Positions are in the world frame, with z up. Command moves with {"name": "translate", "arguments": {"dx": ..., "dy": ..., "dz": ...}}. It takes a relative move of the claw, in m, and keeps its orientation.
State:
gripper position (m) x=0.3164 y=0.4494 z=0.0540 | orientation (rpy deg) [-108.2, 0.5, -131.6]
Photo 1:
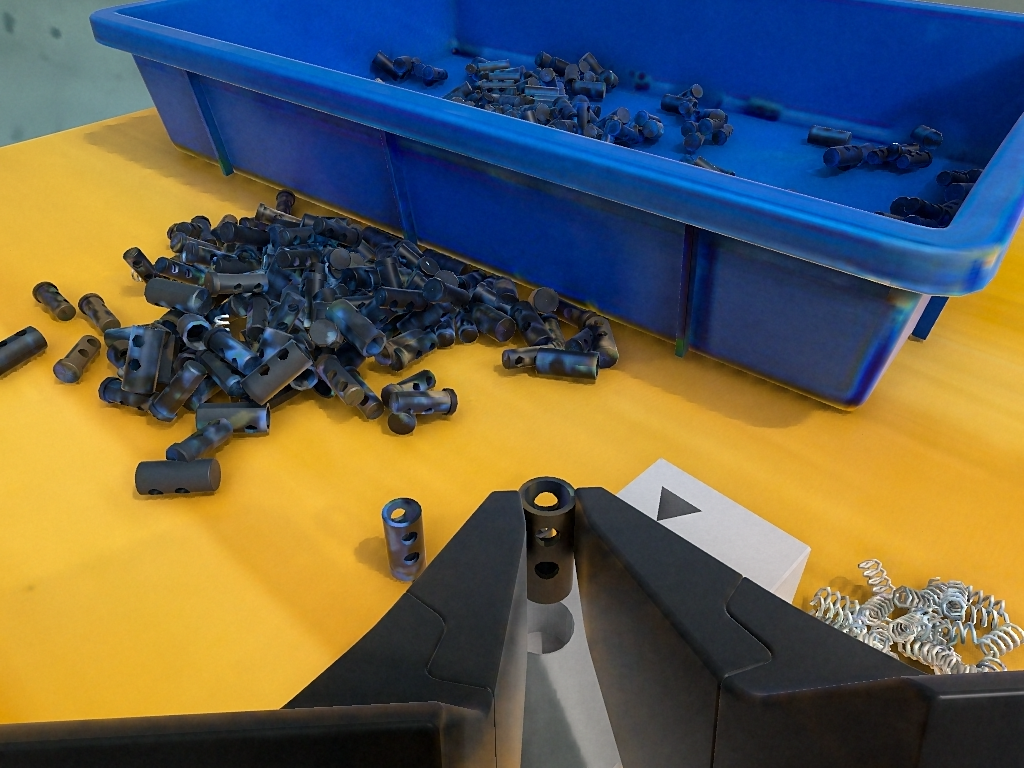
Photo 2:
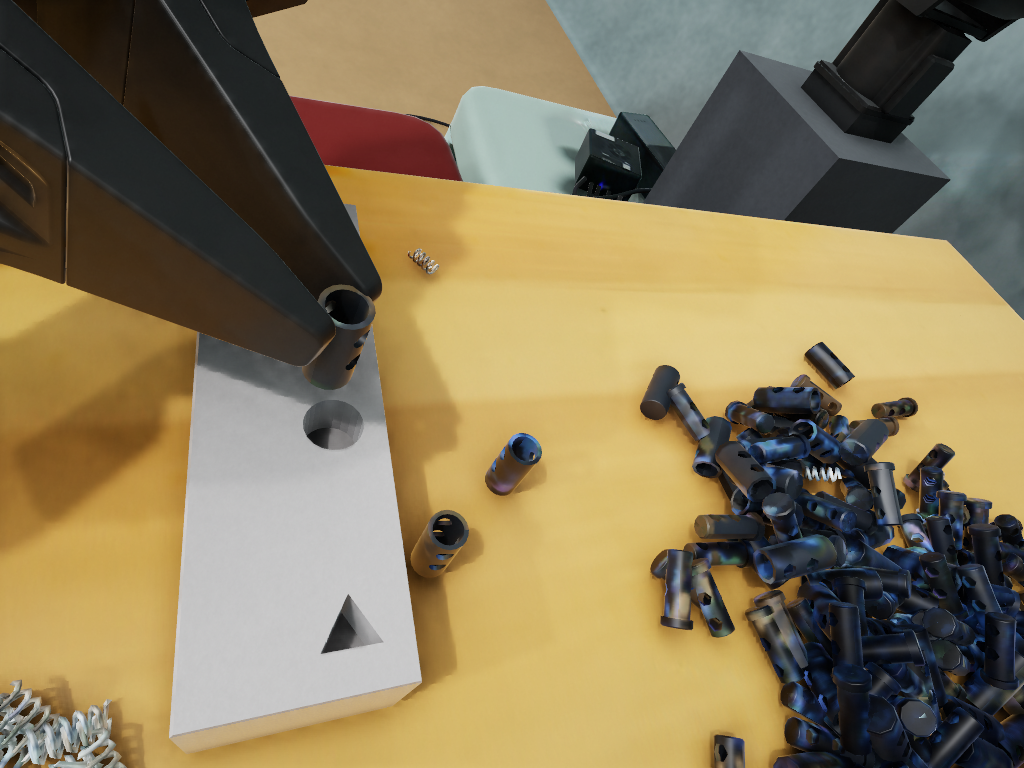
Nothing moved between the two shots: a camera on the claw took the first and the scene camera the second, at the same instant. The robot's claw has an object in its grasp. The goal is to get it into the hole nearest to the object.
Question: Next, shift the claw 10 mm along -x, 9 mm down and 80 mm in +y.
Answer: {"name": "translate", "arguments": {"dx": -0.0100, "dy": 0.0800, "dz": -0.0090}}
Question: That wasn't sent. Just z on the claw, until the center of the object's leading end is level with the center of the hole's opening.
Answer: {"name": "translate", "arguments": {"dx": 0.0000, "dy": 0.0000, "dz": -0.0150}}
